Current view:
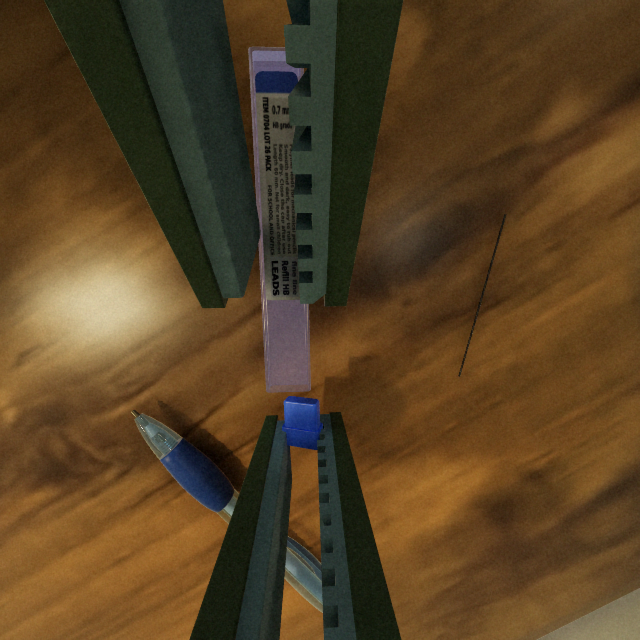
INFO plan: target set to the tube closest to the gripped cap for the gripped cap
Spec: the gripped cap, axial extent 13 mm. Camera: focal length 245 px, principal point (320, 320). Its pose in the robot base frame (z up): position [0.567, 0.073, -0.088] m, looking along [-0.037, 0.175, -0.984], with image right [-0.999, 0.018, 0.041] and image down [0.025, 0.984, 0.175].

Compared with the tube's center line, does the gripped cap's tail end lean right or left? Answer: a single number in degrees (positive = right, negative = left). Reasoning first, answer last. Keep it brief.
Leading end at (301, 400)
10 mm back along its center line: (302, 433)
If it were straight, that would be at (302, 434)
The difference has a component of 0.4 px right
At about 3.66 px/mm, that's 0.4 / 3.66 = 0.1 mm
Its tail end leans asin(0.1 / 10) = 1° that way, so its leading end points left
So: 1

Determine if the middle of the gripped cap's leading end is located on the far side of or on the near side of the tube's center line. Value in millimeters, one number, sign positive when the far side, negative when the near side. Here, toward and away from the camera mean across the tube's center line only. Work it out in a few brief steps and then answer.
Leading end at (301, 400), tube at (289, 387)
Gap along the axis ≈ 5.7 mm
Pushed straight in, it lands at (300, 379)
Its miss has a component of 7.3 px to the far side
Scale that way ≈ 1.61 px/mm
Offset = 7.3 / 1.61 = 4.5 mm
So: 4.5

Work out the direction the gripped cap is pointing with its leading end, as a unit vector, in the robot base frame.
[0.01, -1.00, -0.01]

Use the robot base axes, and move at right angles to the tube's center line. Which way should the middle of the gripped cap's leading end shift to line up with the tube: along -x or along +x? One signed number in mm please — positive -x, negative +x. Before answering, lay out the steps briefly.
Move right ≈ -3.0 mm, along [-1.00, 0.00, -0.07]
Move to the far side ≈ -4.5 mm, along [0.07, 0.02, -1.00]
x: -3.0 × -1.0 + -4.5 × 0.07 = 2.7 mm
So: -2.7

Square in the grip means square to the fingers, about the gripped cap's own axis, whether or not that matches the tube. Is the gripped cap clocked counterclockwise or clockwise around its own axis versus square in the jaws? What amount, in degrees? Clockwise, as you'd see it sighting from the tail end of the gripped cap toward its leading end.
18 degrees counterclockwise

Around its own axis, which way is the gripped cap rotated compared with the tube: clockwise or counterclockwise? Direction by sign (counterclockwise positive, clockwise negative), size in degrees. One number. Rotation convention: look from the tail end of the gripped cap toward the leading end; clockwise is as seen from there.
18

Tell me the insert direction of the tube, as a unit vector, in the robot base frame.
[0.00, -1.00, -0.02]

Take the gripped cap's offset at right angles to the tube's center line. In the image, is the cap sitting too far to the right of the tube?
Yes

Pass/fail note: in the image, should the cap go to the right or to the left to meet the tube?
To the left
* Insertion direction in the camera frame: [-0.02, -0.99, -0.16]
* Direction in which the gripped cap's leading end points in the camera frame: [-0.03, -0.99, -0.17]
